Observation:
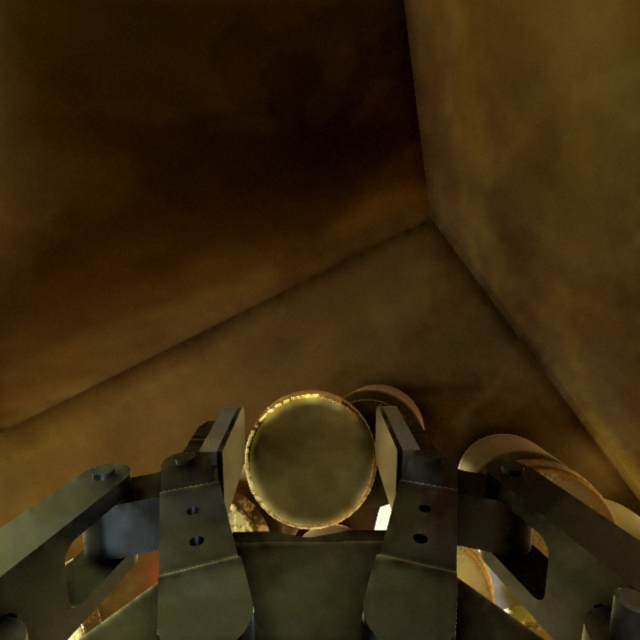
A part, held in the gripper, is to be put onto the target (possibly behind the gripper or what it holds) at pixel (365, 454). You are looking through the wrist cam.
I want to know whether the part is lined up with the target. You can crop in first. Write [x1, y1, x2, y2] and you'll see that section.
[200, 270, 500, 570]
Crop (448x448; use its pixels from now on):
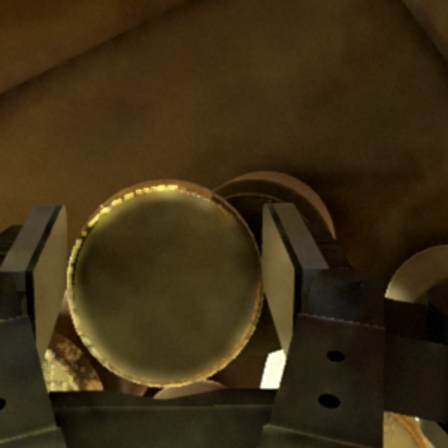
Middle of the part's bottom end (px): (165, 276)
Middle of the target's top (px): (246, 276)
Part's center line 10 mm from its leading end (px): (165, 283)
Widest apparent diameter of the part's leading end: 199 px
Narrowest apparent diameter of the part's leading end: 191 px
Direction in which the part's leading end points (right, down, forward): [-0.01, 0.16, 0.99]
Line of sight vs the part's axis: 9°
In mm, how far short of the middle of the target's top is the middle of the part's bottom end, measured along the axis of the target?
Hard to tell from nearly end-on: about 10 to 29 mm. A look from the side would help.
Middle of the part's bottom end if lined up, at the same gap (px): (240, 287)
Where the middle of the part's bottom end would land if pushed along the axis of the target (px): (177, 266)
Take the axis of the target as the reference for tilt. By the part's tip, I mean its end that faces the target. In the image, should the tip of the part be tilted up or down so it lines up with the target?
up
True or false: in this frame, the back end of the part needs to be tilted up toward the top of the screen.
False
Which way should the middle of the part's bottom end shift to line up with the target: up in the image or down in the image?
Down
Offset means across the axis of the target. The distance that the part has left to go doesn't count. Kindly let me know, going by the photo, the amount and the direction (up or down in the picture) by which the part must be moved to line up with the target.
Down, 1.8 mm
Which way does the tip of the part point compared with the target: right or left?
Left
